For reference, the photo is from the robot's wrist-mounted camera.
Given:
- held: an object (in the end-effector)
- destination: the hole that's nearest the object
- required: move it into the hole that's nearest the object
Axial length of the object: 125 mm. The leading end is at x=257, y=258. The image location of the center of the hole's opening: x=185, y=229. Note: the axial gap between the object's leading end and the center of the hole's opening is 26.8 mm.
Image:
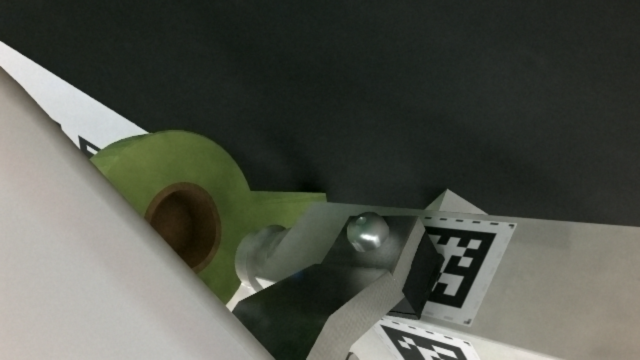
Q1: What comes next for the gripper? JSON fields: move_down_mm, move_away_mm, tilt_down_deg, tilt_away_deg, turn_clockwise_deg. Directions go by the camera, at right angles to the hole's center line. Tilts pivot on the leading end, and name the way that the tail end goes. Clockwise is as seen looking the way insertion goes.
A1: {"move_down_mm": -8.4, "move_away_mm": -11.0, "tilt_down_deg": -5, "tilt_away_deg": 7, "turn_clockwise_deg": 0}
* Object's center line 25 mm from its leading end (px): x=307, y=269
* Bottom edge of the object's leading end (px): x=254, y=287
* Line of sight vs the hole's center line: 37 degrees
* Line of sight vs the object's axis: 39 degrees
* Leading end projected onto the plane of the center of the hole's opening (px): x=207, y=254
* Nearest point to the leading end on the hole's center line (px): x=235, y=231
